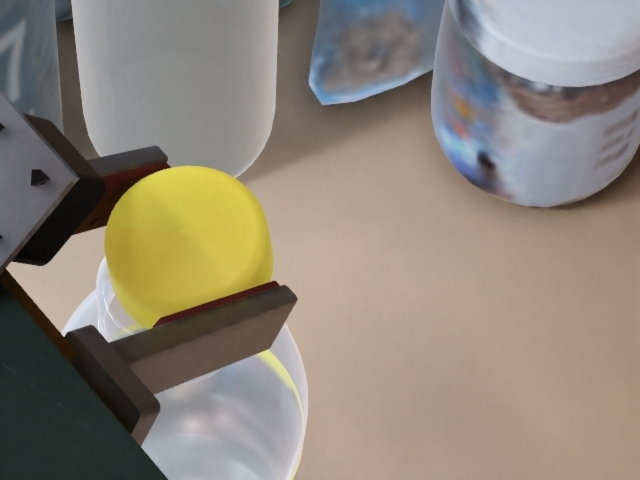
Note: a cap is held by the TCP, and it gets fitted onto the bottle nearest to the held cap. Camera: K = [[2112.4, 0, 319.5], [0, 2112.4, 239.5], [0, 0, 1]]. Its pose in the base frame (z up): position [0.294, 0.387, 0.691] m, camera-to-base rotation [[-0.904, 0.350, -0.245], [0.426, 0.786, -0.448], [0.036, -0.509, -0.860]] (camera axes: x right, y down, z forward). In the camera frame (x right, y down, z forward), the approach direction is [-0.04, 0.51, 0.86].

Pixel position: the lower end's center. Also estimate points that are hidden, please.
(191, 265)
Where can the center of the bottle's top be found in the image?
(170, 284)
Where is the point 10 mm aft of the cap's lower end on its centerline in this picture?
(188, 247)
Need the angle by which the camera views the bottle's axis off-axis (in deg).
29
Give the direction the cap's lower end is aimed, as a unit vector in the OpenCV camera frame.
[0.04, 0.46, 0.89]
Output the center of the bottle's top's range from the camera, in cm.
52.3 cm
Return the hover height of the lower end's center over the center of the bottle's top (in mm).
3.0
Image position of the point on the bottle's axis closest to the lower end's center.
(170, 278)
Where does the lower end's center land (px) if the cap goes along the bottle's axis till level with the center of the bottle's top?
(192, 271)
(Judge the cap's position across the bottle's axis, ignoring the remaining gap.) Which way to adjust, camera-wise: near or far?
Near.
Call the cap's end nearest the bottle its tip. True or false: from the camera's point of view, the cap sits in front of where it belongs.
False
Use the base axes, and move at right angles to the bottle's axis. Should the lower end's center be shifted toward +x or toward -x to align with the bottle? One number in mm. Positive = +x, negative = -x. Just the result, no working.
6.2
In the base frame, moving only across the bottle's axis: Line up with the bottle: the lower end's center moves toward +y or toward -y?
+y
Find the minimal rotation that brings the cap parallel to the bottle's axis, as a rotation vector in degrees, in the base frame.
[1, -5, 0]
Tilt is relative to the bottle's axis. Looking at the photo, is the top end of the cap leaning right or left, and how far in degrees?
Left, 4°
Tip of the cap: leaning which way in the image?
Right
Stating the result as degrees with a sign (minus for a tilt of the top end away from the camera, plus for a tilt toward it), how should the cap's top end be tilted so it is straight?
-3°
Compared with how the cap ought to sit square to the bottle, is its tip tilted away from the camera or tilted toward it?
Away from the camera
